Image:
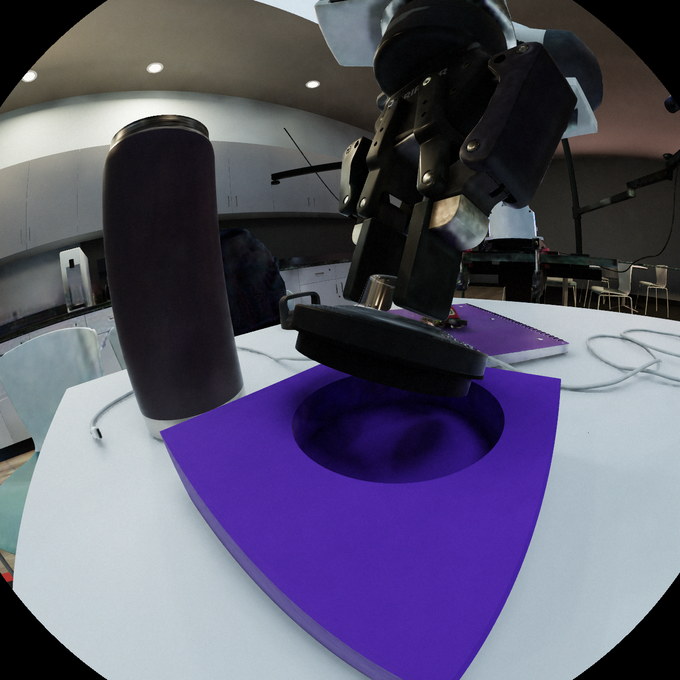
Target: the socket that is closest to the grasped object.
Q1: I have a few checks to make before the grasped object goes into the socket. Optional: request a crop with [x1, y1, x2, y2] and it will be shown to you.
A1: [180, 270, 550, 640]
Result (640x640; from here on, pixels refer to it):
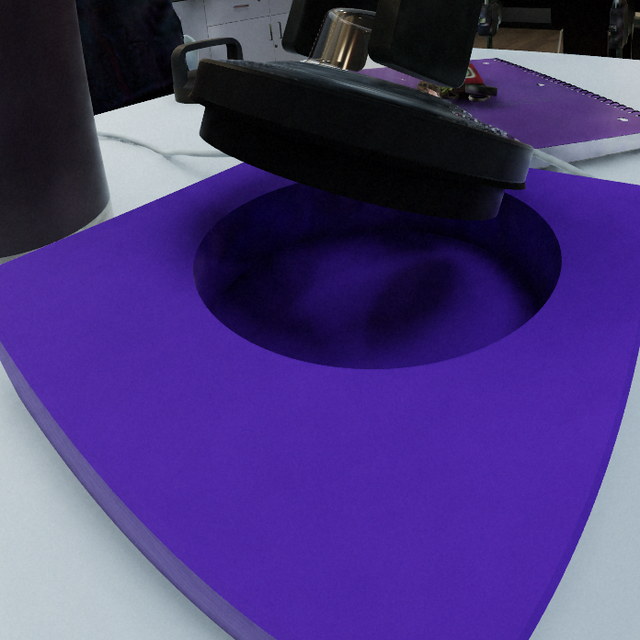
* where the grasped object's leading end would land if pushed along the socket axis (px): (352, 224)
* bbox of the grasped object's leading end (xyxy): [199, 127, 496, 219]
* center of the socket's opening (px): (377, 239)
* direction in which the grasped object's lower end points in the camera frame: [-0.25, 0.97, 0.08]
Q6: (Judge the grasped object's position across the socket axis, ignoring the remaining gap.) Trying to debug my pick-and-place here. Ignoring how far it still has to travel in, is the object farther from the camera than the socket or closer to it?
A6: Farther
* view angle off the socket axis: 60°
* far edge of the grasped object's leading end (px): (343, 150)
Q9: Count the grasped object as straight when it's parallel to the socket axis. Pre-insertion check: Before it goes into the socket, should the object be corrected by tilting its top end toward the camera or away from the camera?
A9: Its top end should be tilted 14° toward the camera.
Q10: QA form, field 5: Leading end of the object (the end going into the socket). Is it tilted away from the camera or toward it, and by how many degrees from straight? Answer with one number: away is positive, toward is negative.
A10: -14°
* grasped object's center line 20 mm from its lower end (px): (372, 82)
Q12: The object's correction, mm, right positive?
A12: 5.6 mm
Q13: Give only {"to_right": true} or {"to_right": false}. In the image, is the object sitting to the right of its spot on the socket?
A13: {"to_right": false}
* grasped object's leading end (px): (349, 168)
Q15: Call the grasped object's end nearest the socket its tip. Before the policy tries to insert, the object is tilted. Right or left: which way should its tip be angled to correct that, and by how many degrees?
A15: Right, 18 degrees
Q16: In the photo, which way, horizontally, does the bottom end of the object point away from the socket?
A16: Left
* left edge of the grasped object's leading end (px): (206, 128)
